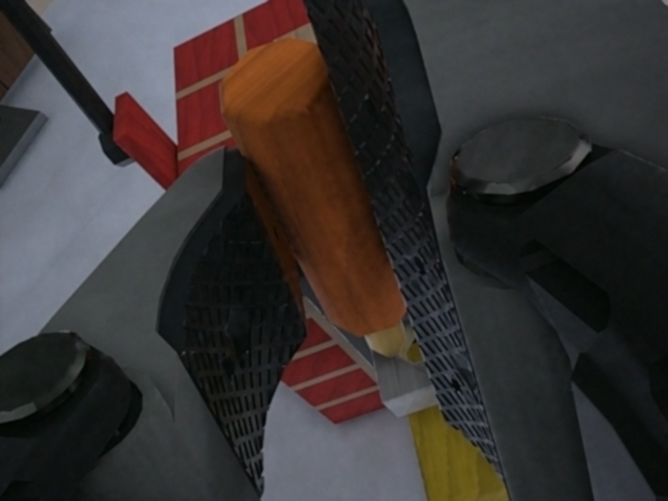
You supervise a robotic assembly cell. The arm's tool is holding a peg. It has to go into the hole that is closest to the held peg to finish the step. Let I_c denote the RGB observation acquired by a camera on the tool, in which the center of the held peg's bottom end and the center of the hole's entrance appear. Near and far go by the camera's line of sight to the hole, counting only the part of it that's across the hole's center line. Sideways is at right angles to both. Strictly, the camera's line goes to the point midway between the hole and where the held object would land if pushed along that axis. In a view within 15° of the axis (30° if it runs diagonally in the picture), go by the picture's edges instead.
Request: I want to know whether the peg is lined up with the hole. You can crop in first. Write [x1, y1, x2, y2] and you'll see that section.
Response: [300, 210, 520, 430]
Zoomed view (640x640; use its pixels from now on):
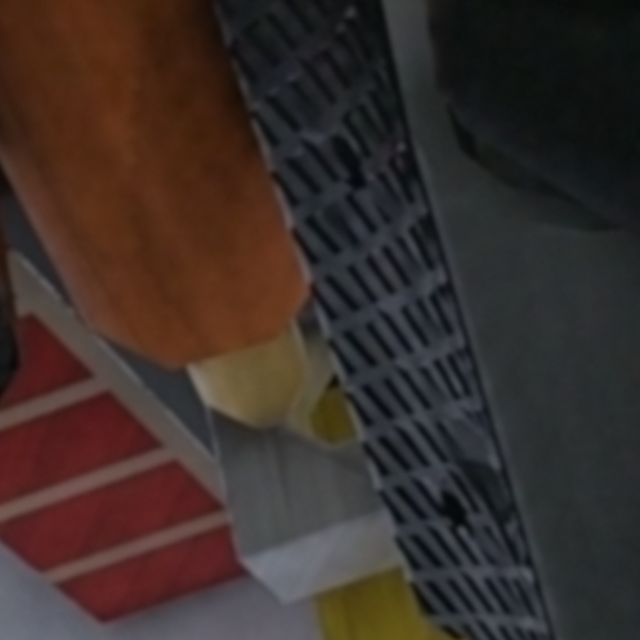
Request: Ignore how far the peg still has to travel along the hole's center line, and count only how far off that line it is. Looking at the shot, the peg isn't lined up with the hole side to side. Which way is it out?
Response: Left
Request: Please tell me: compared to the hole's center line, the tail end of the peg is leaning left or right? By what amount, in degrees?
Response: Right, 9.5 deg
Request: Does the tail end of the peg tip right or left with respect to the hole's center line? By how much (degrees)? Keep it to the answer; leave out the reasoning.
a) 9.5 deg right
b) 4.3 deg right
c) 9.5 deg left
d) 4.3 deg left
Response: a
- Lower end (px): (267, 404)
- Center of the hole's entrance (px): (337, 374)
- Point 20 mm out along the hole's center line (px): (205, 207)
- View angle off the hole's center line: 31.4 deg
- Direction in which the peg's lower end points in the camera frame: [0.27, 0.59, 0.76]
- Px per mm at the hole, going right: 17.8
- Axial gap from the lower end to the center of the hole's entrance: 0.6 mm
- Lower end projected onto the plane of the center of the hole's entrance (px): (271, 409)
